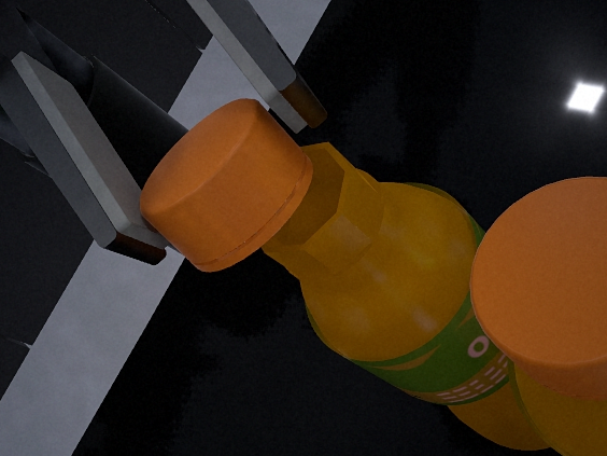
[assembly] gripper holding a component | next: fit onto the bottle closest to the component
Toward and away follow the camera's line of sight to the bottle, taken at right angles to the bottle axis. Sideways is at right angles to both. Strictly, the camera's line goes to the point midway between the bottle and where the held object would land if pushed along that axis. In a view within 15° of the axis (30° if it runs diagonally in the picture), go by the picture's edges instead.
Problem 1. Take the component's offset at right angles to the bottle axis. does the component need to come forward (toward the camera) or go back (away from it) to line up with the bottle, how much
forward, 2 mm

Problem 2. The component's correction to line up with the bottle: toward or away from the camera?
Toward

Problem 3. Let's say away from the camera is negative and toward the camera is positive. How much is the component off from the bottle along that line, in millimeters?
-2 mm

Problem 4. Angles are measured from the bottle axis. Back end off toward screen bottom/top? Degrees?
Toward screen top, 9°

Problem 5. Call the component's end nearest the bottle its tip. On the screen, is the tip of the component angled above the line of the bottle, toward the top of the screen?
No

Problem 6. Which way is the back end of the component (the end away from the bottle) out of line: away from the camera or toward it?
Away from the camera

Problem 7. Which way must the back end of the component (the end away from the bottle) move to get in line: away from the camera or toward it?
Toward it

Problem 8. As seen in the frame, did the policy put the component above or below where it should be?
Below
